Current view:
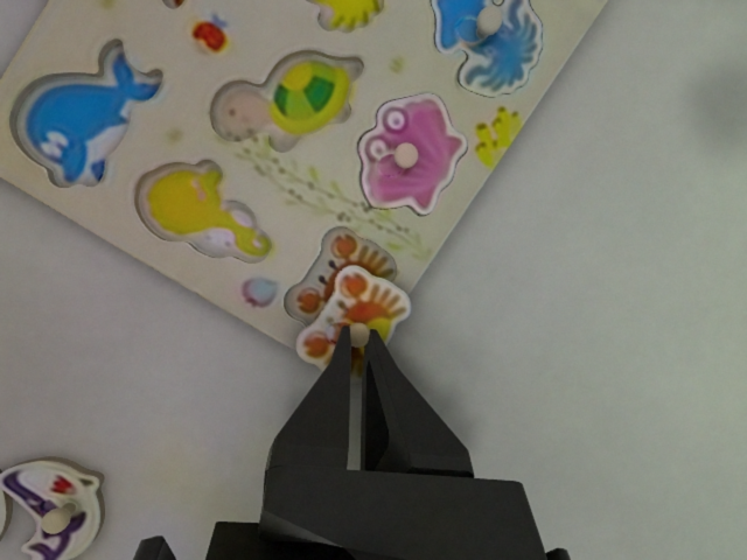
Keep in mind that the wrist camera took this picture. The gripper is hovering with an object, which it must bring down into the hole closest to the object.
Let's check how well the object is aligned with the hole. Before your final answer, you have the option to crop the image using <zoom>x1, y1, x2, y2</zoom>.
<zoom>140, 100, 490, 450</zoom>
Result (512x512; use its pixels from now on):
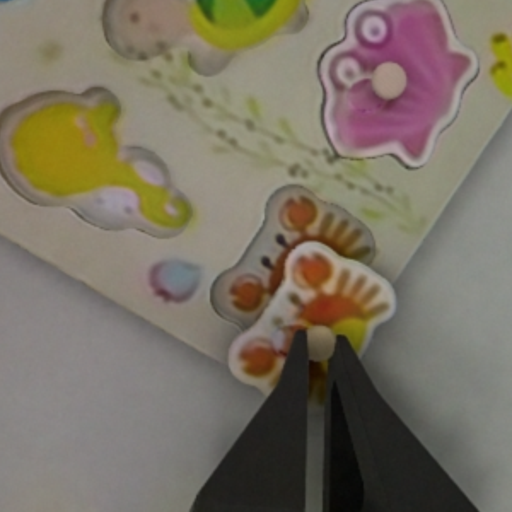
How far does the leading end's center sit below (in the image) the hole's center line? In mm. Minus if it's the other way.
+19
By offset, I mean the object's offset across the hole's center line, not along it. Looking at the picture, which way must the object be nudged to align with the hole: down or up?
Up
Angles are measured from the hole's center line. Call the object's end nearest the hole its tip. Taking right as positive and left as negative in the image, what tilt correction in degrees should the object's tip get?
5°
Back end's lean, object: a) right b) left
a
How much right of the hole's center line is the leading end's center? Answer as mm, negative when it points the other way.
+7
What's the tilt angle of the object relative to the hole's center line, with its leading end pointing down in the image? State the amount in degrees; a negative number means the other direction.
-3
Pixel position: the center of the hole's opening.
[292, 272]
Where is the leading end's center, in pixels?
[312, 328]
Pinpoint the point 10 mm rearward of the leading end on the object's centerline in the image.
[315, 336]
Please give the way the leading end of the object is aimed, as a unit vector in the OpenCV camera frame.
[-0.16, -0.13, 0.98]
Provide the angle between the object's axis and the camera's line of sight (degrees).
16
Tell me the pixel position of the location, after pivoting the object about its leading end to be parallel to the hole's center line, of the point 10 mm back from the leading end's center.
[312, 335]
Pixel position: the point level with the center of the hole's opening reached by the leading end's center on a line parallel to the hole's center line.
[311, 324]
